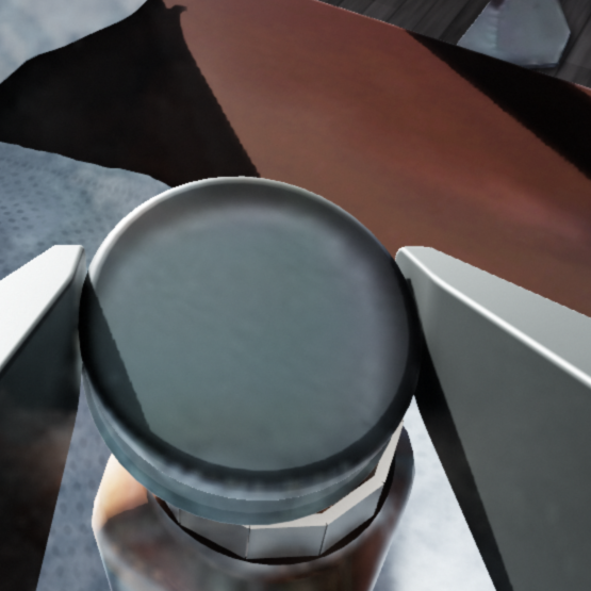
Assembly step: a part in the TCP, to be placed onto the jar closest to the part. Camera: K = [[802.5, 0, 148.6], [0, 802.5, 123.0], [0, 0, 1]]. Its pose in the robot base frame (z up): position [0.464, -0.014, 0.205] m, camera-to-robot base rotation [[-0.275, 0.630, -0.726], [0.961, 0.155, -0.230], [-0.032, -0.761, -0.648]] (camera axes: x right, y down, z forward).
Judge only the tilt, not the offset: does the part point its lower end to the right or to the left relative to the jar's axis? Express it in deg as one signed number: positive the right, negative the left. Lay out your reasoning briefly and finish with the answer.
Lower end at [239, 355]
10 mm back along its center line: [246, 320]
If it were straight, that would be at [242, 309]
The difference has a component of 4.9 px to the right
At about 8.1 px/mm, that's 4.9 / 8.1 = 0.6 mm
Its tail end leans asin(0.6 / 10) = 3° that way, so its lower end points to the left
=> -3
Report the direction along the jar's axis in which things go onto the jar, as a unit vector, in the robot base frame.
[0.00, 0.00, -1.00]
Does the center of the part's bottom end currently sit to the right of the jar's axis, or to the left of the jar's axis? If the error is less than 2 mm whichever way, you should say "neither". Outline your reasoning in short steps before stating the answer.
Lower end at [239, 355], jar at [267, 395]
Gap along the axis ≈ 6.6 mm
Pushed straight on, it lands at [237, 383]
Its miss has a component of 30.6 px to the left
Scale that way ≈ 7.36 px/mm
Offset = 30.6 / 7.36 = 4.2 mm
=> left
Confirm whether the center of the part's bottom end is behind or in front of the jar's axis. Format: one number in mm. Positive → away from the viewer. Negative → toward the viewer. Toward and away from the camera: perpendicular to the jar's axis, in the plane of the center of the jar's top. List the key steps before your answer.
Lower end at [239, 355], jar at [267, 395]
Gap along the axis ≈ 6.6 mm
Pushed straight on, it lands at [237, 383]
Its miss has a component of 7.8 px away from the viewer
Scale that way ≈ 6.48 px/mm
Offset = 7.8 / 6.48 = 1.2 mm
=> 1.2
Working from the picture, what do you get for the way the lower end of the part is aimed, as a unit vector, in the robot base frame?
[-0.13, -0.07, -0.99]
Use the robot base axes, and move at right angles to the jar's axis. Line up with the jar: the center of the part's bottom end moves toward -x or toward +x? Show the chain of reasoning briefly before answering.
Move to the right ≈ 4.2 mm, along [-0.10, 1.00, 0.00]
Move away from the viewer ≈ -1.2 mm, along [-1.00, -0.10, 0.00]
x: 4.2 × -0.1 + -1.2 × -1.0 = 0.8 mm
=> +x
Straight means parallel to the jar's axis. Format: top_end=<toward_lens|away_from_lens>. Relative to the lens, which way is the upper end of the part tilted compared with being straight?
top_end=toward_lens
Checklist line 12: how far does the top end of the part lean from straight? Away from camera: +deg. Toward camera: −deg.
-8°
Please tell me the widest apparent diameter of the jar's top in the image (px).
268 px
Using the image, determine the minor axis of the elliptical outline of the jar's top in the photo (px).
234 px
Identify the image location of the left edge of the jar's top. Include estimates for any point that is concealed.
[138, 376]
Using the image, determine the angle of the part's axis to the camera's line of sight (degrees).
26°
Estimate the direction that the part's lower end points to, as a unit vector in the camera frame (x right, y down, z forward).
[0.00, 0.66, 0.75]
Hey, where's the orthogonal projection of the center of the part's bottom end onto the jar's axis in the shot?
[270, 367]
